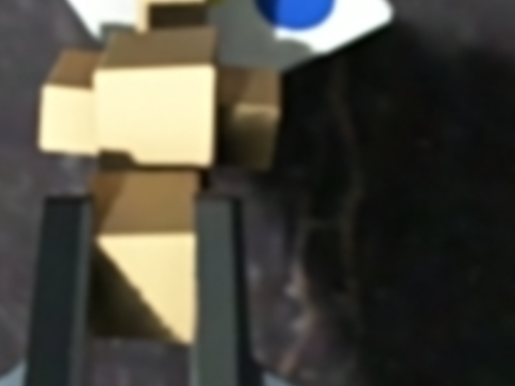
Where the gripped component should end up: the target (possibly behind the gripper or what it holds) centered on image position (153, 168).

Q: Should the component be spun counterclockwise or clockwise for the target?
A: Clockwise
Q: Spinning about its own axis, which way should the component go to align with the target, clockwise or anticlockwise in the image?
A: It should go clockwise.
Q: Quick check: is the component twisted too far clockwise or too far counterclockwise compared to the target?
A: counterclockwise
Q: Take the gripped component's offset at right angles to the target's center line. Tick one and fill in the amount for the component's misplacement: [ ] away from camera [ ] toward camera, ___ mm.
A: Away from camera, 9 mm
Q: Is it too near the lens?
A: No
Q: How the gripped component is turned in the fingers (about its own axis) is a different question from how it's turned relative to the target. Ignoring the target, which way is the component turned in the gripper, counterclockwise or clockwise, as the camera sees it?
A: It's turned counterclockwise in the gripper.
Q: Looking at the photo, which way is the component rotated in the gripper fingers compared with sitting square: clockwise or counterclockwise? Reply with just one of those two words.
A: counterclockwise
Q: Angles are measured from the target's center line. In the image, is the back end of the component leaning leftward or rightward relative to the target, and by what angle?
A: Rightward, 7°
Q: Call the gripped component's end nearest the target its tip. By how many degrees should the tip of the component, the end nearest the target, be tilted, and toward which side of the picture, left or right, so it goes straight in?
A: 7° to the right
